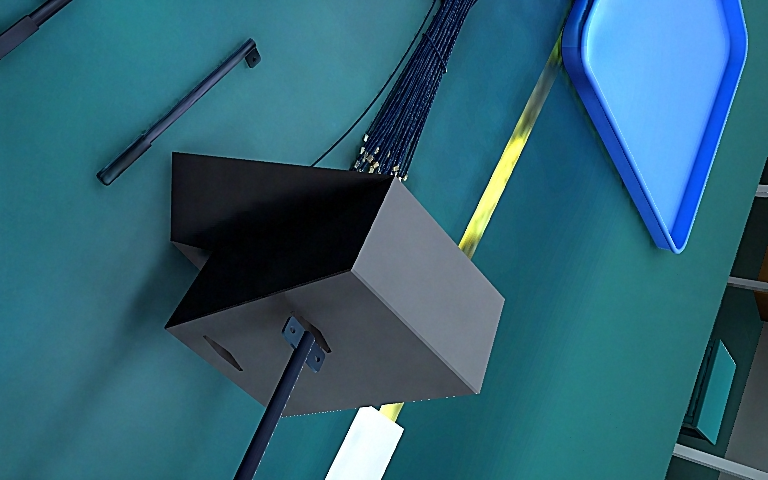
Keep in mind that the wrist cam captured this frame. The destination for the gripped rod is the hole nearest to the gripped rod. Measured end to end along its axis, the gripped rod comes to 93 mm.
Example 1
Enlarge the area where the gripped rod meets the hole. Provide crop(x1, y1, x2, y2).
crop(0, 130, 350, 480)
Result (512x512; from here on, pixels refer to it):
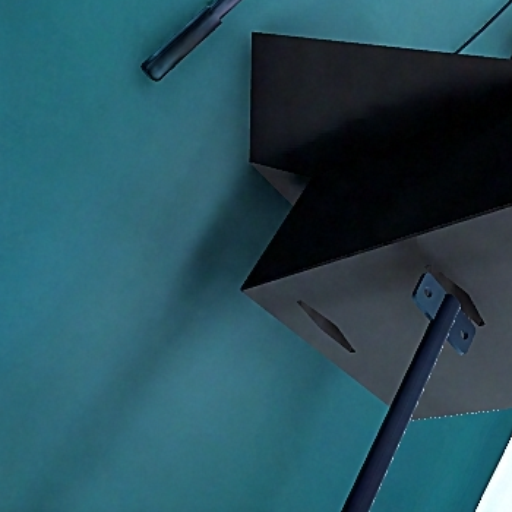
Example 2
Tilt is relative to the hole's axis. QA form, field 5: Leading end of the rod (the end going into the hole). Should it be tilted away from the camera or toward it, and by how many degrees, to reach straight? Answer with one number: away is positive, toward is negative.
-9°
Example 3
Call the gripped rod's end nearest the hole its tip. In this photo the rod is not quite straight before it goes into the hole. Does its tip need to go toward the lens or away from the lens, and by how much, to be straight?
Toward the lens, 9°
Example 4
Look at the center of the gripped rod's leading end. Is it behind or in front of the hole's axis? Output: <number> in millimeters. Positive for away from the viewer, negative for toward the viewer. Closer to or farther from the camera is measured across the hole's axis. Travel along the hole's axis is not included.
-7
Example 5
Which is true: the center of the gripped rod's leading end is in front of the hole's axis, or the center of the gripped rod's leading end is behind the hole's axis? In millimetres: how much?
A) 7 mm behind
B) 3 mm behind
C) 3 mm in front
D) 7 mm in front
D
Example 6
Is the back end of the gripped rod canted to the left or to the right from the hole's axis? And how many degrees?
1° right
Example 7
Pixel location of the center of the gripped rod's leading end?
[451, 300]
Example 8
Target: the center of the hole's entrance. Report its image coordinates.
[457, 295]
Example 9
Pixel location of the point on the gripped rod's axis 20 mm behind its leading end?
[416, 377]
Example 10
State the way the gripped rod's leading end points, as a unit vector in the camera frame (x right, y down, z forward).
[0.26, -0.63, 0.73]
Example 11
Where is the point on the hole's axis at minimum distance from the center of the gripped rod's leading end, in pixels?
[447, 316]
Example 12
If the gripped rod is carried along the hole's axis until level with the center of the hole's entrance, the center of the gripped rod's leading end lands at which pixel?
[461, 279]
